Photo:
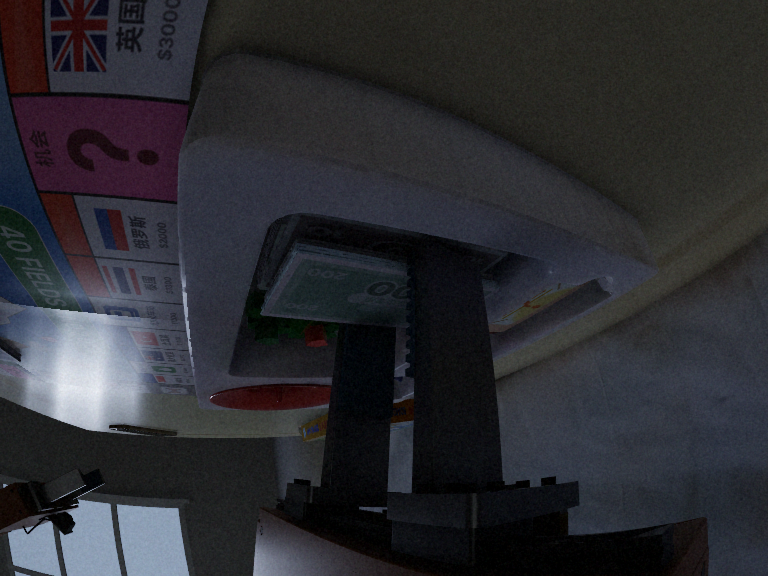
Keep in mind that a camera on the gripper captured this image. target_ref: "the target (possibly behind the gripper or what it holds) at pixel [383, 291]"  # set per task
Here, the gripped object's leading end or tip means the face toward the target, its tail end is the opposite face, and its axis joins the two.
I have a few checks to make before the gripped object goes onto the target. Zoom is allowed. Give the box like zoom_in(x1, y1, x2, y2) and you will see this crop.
zoom_in(190, 90, 590, 490)
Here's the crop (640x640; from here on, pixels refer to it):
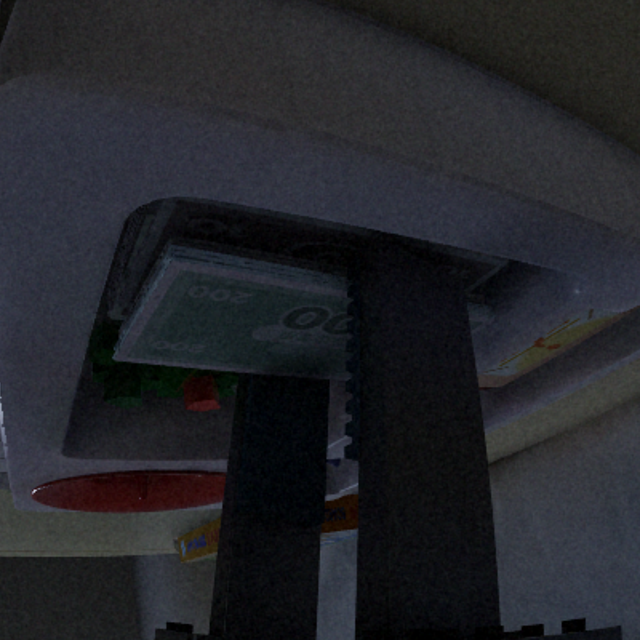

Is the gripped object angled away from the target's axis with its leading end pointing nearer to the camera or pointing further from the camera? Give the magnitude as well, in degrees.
further, 1°

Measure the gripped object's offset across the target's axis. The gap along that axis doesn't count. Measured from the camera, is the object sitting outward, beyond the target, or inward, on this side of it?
Inward

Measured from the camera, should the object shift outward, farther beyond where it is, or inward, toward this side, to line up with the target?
Outward

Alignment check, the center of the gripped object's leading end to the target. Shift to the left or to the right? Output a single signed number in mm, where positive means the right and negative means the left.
0

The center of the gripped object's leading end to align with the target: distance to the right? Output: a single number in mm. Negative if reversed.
0
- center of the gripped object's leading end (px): [312, 326]
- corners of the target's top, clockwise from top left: [171, 243], [488, 302], [390, 366], [116, 343]
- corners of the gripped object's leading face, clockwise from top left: [171, 242], [493, 307], [392, 373], [113, 347]
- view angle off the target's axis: 64°
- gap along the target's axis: 3 mm
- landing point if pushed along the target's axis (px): [310, 315]
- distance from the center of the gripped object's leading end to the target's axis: 3 mm
